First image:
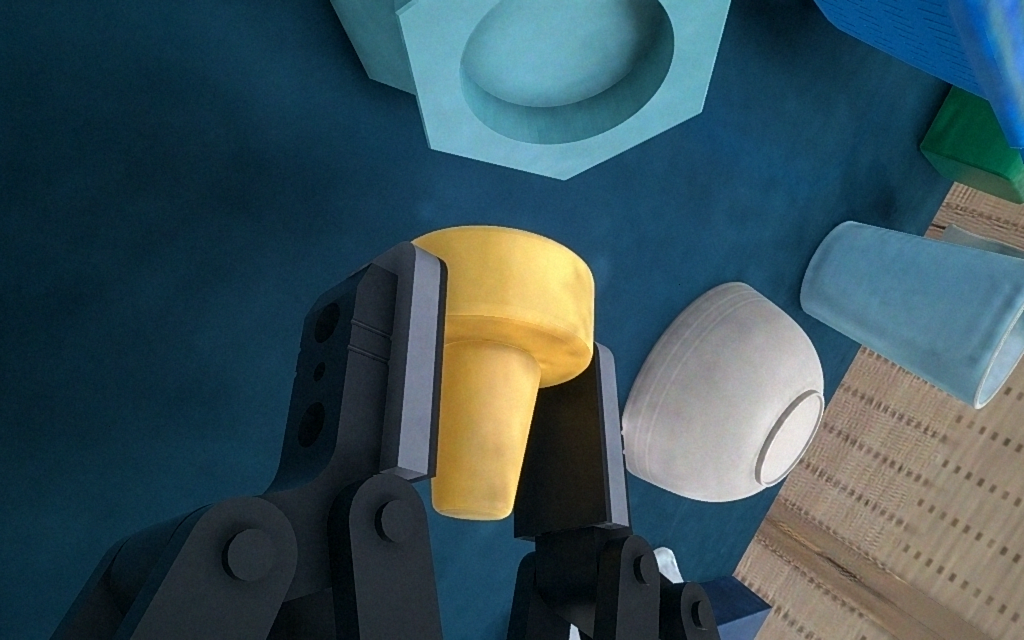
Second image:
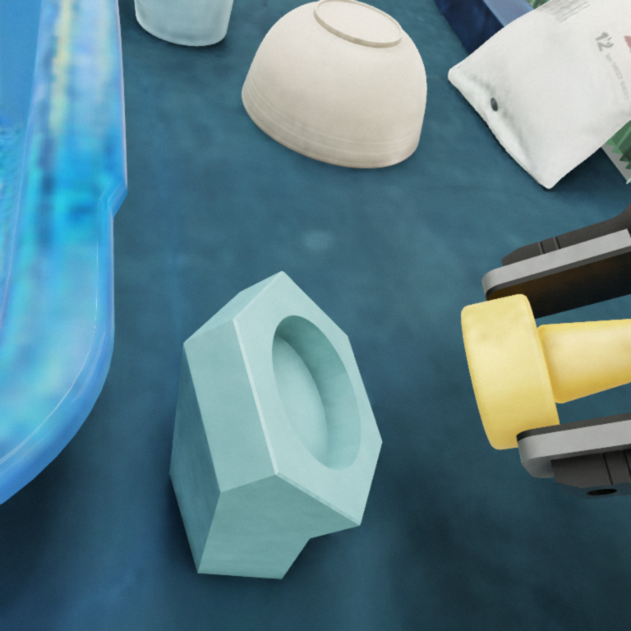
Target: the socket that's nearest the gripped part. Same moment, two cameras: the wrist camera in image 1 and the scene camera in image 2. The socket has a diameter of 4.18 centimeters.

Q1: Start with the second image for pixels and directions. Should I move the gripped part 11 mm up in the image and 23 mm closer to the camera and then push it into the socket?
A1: Not yet. Tilt the gripped part's tail end 9° up in the image and 6° closer to the camera, pivoting on its leading end. Then make that move, and push it straight in.
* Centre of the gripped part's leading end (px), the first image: [493, 276]
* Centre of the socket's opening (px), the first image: [566, 70]
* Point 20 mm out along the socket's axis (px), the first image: [583, 149]
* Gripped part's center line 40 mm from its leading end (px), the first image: [474, 484]
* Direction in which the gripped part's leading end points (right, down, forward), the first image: [0.07, -0.91, 0.41]
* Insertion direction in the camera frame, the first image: [-0.12, -0.88, 0.45]
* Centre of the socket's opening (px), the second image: [320, 389]
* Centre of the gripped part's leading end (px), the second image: [476, 377]
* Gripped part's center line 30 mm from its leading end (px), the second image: [597, 355]
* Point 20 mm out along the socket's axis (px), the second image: [388, 363]
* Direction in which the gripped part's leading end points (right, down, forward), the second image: [-0.92, 0.22, 0.32]
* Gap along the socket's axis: 34 mm
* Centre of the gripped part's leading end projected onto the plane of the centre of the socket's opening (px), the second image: [366, 415]
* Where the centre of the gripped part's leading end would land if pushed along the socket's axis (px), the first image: [476, 141]
